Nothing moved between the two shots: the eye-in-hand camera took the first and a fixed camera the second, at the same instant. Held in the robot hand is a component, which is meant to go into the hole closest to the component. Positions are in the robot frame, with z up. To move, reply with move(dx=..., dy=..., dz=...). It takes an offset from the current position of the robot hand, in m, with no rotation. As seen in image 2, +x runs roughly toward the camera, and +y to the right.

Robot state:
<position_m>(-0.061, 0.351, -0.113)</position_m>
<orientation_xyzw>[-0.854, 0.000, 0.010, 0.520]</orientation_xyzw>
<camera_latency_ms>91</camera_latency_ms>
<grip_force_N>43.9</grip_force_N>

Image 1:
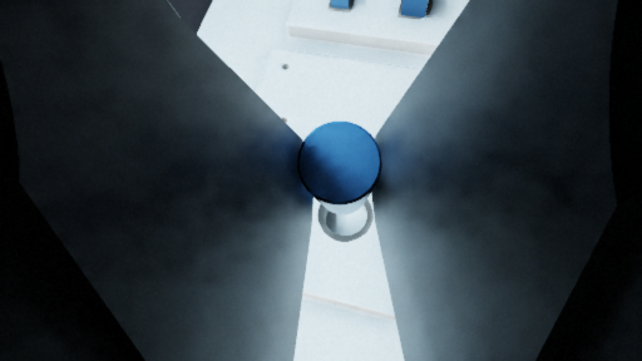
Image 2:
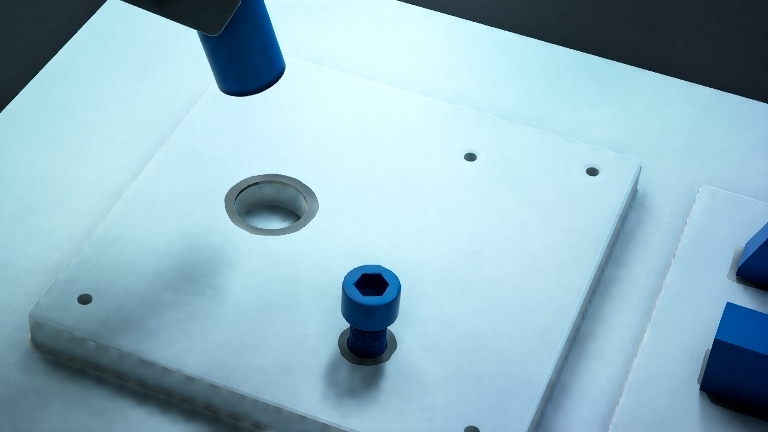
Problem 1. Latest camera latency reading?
91 ms

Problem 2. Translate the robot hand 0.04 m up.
move(dx=0.000, dy=0.000, dz=0.040)

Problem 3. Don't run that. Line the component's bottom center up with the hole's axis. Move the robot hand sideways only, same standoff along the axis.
move(dx=0.000, dy=0.005, dz=0.000)
